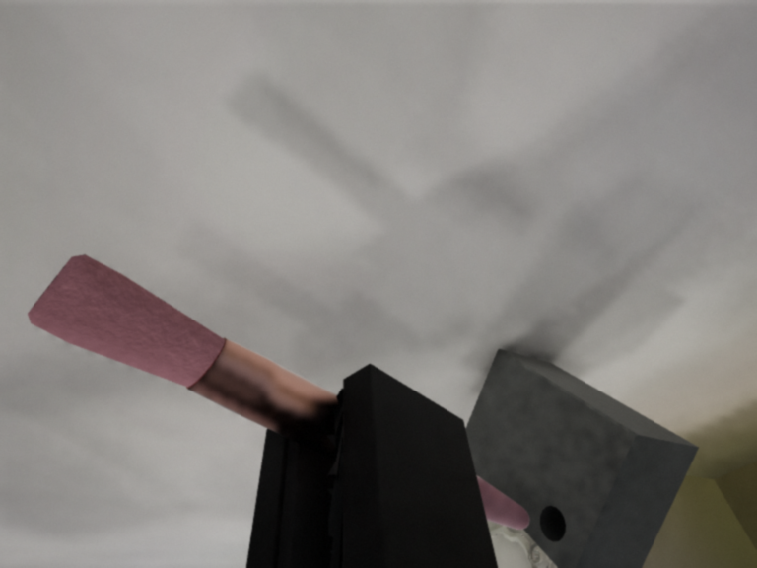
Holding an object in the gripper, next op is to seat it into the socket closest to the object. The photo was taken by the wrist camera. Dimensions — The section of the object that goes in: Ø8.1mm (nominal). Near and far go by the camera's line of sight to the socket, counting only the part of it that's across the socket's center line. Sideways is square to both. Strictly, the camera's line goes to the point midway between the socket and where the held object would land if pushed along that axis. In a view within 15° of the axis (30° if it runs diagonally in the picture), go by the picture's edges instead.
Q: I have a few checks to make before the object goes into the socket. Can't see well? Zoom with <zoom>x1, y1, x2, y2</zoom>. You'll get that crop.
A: <zoom>430, 428, 570, 568</zoom>
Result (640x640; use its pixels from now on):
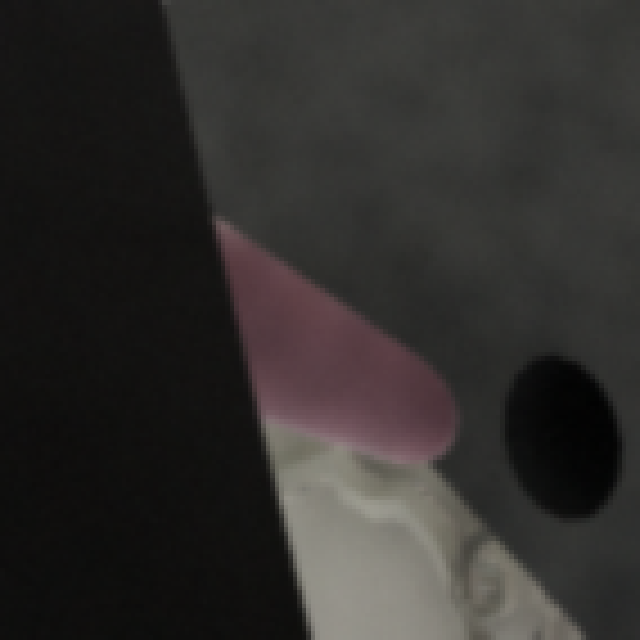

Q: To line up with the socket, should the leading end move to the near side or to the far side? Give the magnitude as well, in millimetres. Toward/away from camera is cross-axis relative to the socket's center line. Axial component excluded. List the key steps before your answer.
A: Leading end at [429, 422], socket at [560, 436]
Gap along the axis ≈ 11.0 mm
Pushed straight in, it lands at [564, 430]
Its miss has a component of 4.4 px to the near side
Scale that way ≈ 13.4 px/mm
Offset = 4.4 / 13.4 = 0.3 mm
So: far side, 0.3 mm

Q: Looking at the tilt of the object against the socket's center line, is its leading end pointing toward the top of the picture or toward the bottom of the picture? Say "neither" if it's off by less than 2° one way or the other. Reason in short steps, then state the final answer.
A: Leading end at [429, 422]
10 mm back along its center line: [337, 376]
If it were straight, that would be at [298, 413]
The difference has a component of 39.5 px toward the top of the picture
At about 20.23 px/mm, that's 39.5 / 20.23 = 2.0 mm
Its rear end leans asin(2.0 / 10) = 12° that way, so its leading end points toward the bottom of the picture
So: down

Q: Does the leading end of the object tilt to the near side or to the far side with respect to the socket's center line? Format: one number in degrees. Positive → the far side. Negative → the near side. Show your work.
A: Leading end at [429, 422]
10 mm back along its center line: [337, 376]
If it were straight, that would be at [298, 413]
The difference has a component of 33.5 px to the near side
At about 12.83 px/mm, that's 33.5 / 12.83 = 2.6 mm
Its rear end leans asin(2.6 / 10) = 15° that way, so its leading end points to the far side
So: 15
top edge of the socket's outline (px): [553, 354]
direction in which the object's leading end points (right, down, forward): [0.67, 0.52, 0.53]
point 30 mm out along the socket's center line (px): [167, 411]
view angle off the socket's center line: 41°
